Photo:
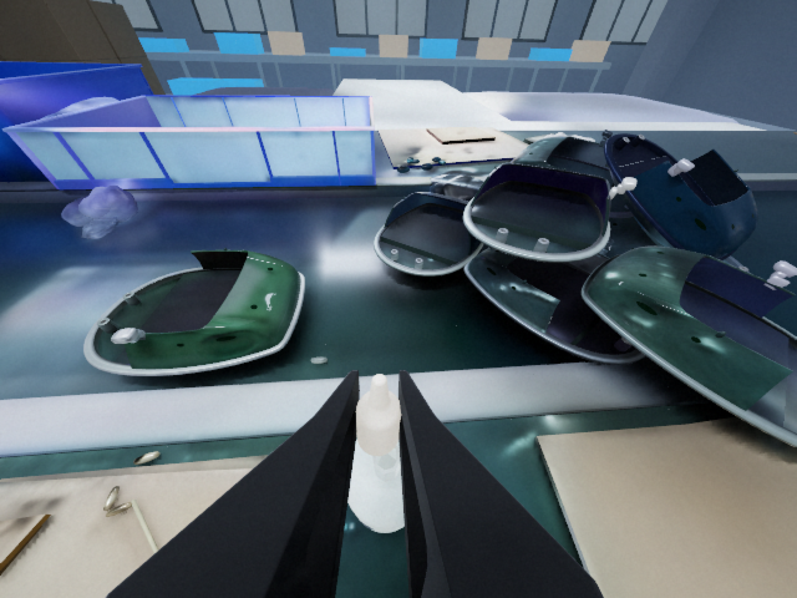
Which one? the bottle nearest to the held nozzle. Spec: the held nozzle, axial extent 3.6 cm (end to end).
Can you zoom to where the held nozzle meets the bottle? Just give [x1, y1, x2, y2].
[300, 330, 460, 490]
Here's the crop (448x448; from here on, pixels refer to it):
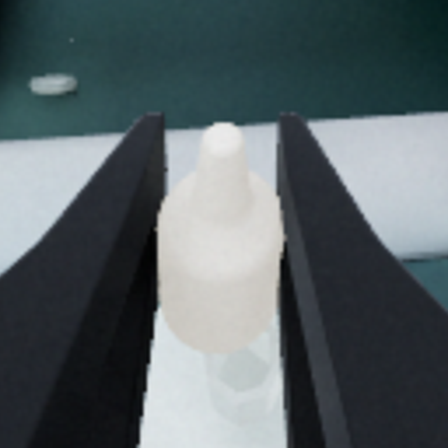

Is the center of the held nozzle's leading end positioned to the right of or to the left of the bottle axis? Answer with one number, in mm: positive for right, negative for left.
-3.1

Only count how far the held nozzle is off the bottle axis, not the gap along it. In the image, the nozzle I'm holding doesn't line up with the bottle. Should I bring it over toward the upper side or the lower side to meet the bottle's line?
lower

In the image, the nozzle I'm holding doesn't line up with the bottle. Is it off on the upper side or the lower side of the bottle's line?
upper

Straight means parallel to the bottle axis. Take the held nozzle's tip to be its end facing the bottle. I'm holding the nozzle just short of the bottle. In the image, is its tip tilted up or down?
Down

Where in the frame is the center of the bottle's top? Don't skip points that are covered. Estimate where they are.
(242, 355)

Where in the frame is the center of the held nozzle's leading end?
(220, 289)

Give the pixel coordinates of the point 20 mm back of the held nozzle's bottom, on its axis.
(217, 211)

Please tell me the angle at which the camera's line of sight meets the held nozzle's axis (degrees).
26

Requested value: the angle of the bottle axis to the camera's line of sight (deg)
14

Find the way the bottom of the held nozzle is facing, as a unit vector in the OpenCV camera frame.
[-0.03, 0.80, 0.60]

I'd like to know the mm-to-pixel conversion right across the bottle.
6.3

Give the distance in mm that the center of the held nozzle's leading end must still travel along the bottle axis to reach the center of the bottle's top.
Can't tell exactly when looking along the axis: about 13 to 27 mm. A look from the side would help.

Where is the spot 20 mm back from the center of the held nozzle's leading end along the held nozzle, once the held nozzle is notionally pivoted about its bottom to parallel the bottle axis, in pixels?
(214, 234)

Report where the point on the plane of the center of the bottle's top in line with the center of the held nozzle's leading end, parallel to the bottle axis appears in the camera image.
(224, 333)

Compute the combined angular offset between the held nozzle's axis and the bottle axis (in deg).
8
